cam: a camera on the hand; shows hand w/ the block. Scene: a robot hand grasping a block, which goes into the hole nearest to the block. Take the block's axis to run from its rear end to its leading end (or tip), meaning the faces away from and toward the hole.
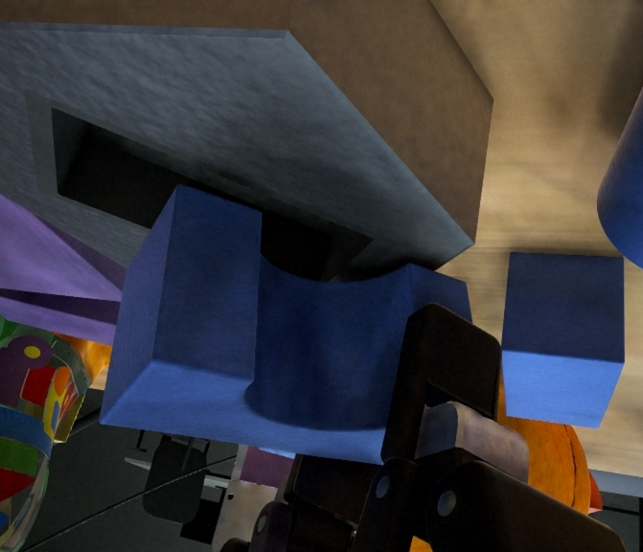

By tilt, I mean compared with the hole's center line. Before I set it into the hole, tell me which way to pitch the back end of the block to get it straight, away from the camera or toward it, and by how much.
Away from the camera by 8.2°
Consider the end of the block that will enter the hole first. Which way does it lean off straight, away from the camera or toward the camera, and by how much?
Away from the camera, 8.2°
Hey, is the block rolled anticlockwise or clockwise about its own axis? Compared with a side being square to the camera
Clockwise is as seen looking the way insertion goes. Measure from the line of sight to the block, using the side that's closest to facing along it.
Clockwise
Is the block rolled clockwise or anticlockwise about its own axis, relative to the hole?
Clockwise
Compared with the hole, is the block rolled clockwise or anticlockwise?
Clockwise
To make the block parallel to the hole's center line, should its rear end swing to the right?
No
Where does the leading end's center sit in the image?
(299, 275)
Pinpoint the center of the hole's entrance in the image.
(206, 215)
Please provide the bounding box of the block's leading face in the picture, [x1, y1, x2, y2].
[125, 180, 468, 337]
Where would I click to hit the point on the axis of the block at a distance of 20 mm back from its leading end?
(298, 351)
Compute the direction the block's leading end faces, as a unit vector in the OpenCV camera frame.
[0.00, -0.85, 0.52]
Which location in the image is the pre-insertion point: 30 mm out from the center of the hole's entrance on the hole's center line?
(166, 323)
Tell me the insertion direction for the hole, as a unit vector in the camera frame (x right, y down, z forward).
[0.23, -0.87, 0.43]
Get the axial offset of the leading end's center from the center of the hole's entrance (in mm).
10.0
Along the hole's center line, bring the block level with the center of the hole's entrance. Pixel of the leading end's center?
(308, 240)
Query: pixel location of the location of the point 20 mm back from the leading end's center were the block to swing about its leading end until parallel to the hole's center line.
(278, 351)
